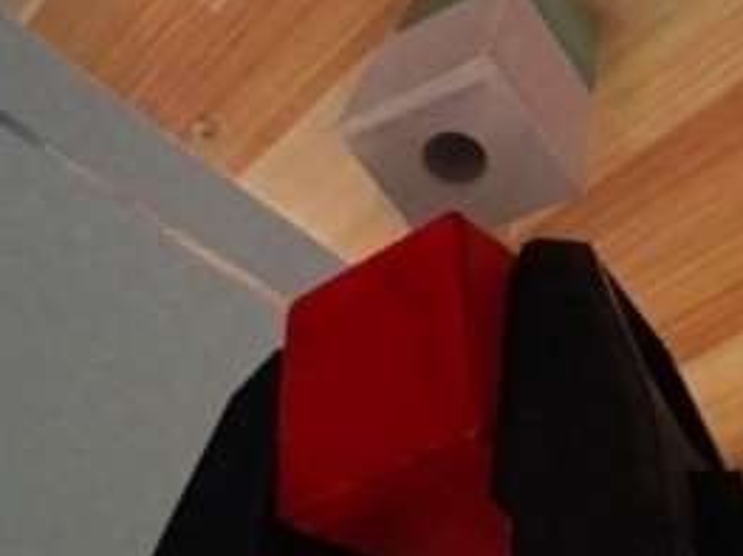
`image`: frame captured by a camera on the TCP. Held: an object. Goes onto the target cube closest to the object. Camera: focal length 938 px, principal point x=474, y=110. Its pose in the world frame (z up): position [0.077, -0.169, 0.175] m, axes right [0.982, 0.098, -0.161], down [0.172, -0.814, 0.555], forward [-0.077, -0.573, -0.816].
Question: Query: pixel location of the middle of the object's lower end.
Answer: x=443, y=303

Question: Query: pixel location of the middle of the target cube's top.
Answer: x=457, y=163

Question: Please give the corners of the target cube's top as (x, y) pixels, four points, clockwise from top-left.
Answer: x=328, y=130, x=487, y=54, x=586, y=197, x=431, y=256

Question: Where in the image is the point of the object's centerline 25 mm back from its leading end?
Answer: x=457, y=485

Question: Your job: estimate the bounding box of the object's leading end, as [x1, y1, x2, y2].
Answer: [284, 200, 594, 384]

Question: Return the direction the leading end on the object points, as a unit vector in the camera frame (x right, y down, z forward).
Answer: [-0.09, -0.69, 0.72]

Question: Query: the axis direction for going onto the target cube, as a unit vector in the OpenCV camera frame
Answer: [0.16, -0.56, 0.82]

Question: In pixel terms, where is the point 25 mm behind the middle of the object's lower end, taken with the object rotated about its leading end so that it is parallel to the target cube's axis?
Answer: x=401, y=464

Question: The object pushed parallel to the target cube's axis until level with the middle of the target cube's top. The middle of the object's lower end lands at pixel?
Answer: x=478, y=170

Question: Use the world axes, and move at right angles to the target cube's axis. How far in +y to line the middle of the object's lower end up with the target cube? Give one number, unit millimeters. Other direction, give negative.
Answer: 0.5

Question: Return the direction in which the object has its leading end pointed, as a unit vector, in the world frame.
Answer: [-0.26, 0.14, -0.95]

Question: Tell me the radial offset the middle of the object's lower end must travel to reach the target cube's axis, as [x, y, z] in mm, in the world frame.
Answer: [-3.4, 0.5, 0.0]

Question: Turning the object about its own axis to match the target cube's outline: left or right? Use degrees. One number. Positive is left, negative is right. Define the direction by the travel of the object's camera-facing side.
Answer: -5

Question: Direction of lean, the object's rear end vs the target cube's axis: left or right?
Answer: right

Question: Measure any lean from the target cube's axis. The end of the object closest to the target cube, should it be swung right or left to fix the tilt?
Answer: It should be swung right.

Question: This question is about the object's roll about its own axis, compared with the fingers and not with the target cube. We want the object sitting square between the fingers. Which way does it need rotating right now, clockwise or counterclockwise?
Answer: It needs rotating clockwise, by 6°.

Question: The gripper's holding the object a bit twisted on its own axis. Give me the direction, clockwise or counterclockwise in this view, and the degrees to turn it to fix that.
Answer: Clockwise, 6°

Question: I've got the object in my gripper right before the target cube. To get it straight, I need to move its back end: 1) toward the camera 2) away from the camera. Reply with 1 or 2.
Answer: 1

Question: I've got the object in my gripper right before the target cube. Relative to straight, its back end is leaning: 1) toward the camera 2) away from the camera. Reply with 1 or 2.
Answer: 2

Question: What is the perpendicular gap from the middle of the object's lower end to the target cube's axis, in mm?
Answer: 3.5 mm
